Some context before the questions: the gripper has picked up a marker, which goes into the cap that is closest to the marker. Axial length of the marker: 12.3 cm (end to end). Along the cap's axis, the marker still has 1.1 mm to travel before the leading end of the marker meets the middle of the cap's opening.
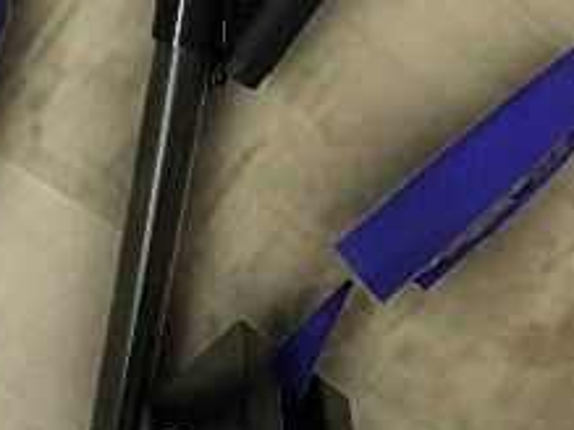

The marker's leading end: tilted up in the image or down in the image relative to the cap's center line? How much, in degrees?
up, 12.9 degrees
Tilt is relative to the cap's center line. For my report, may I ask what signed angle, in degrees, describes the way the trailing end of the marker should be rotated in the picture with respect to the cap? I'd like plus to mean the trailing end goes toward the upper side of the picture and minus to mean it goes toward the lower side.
+12.9°
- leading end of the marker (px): x=351, y=279
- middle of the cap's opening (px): x=357, y=275
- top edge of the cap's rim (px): x=336, y=251
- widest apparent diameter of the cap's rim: 63 px
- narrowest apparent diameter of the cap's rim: 0 px
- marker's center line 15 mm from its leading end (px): x=293, y=360
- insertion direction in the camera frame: [0.76, -0.65, 0.07]
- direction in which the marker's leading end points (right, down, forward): [0.60, -0.79, 0.13]
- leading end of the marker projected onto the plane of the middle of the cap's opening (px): x=356, y=275
